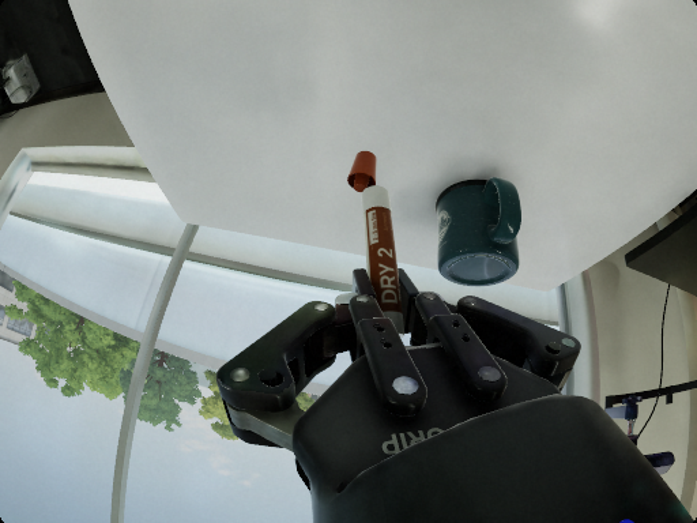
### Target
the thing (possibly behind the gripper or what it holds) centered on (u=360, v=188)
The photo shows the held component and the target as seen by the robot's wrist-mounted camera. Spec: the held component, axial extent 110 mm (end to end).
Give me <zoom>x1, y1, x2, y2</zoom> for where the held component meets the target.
<zoom>300, 120, 440, 260</zoom>
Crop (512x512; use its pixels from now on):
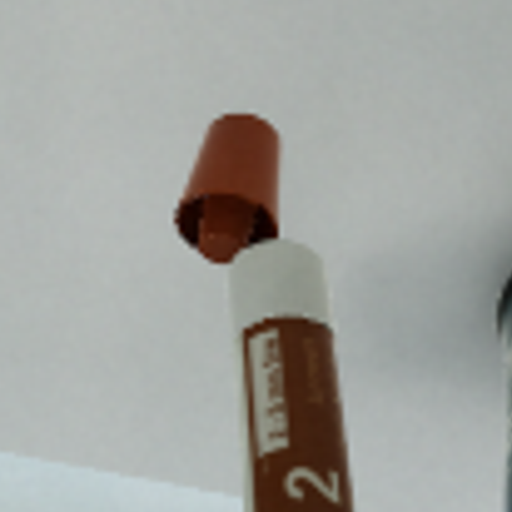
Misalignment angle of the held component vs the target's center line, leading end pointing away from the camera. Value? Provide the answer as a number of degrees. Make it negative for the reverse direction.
2.5
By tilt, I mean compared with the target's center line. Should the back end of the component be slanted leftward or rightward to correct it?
It should be slanted leftward.
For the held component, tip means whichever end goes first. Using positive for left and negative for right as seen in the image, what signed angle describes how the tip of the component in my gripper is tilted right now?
11.4°
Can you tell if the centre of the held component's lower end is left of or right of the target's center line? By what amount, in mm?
right, 10.0 mm
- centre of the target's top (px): (221, 250)
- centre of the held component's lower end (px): (275, 271)
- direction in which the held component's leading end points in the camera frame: [-0.03, -0.88, 0.47]
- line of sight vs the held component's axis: 49.6°
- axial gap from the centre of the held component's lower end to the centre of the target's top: 2.3 mm
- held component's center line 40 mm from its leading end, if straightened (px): (244, 469)
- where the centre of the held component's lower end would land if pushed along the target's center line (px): (277, 261)
